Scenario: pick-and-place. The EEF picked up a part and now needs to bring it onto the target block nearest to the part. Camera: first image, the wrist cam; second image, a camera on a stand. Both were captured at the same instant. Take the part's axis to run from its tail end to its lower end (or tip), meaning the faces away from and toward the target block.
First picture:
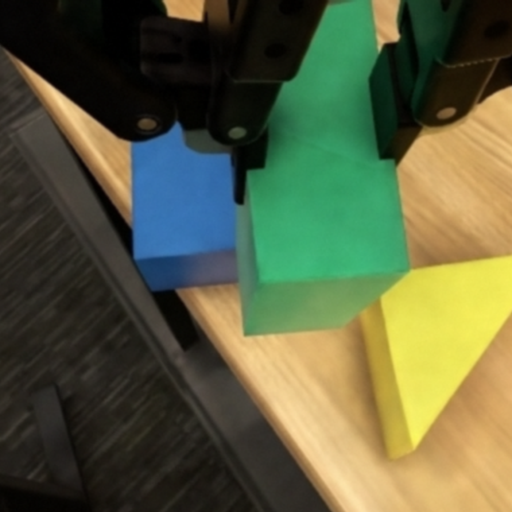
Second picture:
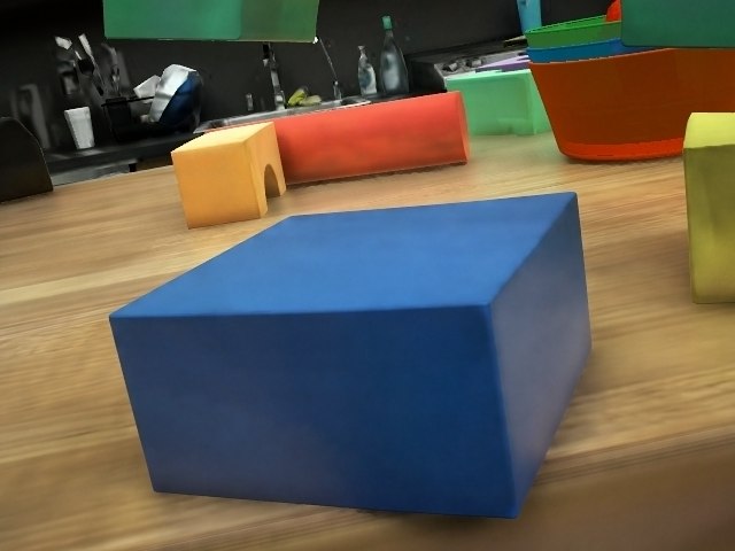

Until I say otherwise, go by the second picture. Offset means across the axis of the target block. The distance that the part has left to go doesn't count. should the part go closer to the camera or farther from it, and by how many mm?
closer to the camera, 21.9 mm
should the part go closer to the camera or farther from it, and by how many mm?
closer to the camera, 21.9 mm
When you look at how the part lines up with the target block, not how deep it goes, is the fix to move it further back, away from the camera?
No
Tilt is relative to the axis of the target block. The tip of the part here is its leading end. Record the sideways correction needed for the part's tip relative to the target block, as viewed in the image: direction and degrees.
Right, 10.4°
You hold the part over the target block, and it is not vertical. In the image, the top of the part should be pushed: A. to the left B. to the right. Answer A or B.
A
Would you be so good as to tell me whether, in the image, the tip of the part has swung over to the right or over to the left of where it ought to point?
It has swung 10.4° over to the left.
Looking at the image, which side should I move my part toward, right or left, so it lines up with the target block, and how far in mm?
Left, 22.7 mm
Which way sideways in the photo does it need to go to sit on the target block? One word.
left
